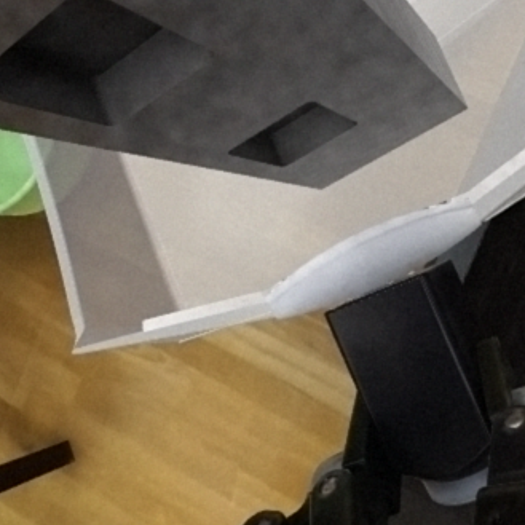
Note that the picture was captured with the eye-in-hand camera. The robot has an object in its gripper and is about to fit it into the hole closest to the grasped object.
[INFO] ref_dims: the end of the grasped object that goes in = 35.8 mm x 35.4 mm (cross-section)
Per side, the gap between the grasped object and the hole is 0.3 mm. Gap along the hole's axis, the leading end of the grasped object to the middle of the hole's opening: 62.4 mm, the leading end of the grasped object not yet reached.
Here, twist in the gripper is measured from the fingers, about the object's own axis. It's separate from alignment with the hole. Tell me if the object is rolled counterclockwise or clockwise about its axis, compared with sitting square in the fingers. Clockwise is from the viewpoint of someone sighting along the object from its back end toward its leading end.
counterclockwise

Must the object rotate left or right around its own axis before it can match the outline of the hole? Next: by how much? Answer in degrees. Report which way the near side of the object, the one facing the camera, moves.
0°

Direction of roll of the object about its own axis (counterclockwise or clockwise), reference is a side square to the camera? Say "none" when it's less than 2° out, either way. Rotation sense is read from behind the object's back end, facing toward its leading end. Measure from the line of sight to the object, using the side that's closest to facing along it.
counterclockwise

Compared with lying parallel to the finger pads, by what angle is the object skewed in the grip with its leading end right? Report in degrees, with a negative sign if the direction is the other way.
1

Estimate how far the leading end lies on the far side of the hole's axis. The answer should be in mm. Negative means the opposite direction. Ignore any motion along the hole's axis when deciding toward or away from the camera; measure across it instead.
-13.3

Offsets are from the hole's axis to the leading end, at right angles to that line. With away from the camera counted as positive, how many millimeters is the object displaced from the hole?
-13.3 mm

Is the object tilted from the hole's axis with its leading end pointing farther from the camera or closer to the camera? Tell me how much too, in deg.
closer, 6°

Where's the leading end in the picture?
[390, 284]

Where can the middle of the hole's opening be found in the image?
[295, 137]

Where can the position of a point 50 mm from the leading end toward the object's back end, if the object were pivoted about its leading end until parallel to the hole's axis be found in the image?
[453, 432]

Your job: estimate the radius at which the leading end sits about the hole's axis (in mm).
16.9 mm
